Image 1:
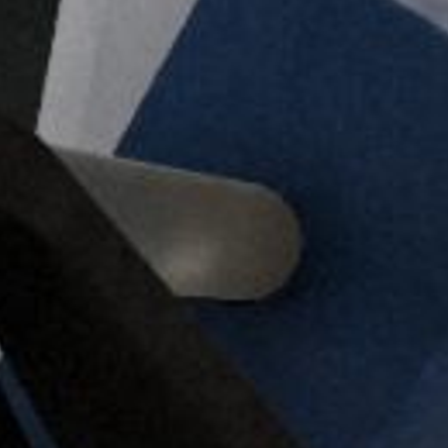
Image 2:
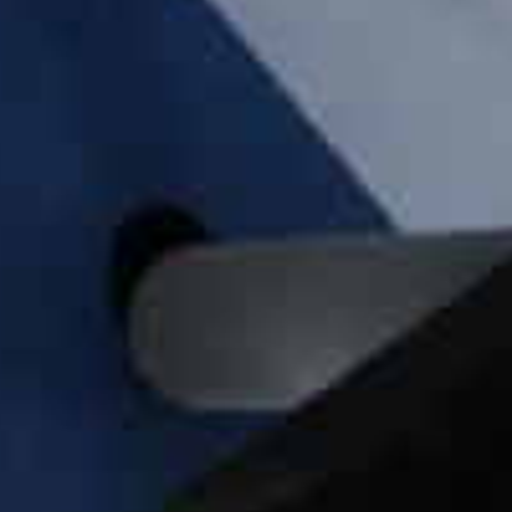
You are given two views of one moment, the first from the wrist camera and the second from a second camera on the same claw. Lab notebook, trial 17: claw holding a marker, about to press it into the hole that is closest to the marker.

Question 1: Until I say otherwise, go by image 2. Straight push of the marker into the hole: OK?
Not yet. Tilt the marker's tail end 7 degrees toward the top of the picture and 7 degrees to the far side, pivoting on its leading end. Shift the marker 2.3 mm toward the top of the picture and 0.6 mm to the far side. Then slide it straight in.
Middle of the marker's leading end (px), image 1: (254, 242)
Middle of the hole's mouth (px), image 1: (238, 245)
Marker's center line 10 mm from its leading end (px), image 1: (183, 233)
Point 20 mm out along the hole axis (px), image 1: (57, 203)
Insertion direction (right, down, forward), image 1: [0.77, 0.21, 0.61]
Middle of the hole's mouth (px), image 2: (171, 288)
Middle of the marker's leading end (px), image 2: (183, 326)
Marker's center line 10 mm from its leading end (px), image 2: (304, 323)
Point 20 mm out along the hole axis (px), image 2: (446, 226)
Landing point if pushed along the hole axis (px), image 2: (173, 328)
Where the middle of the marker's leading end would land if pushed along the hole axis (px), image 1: (261, 244)
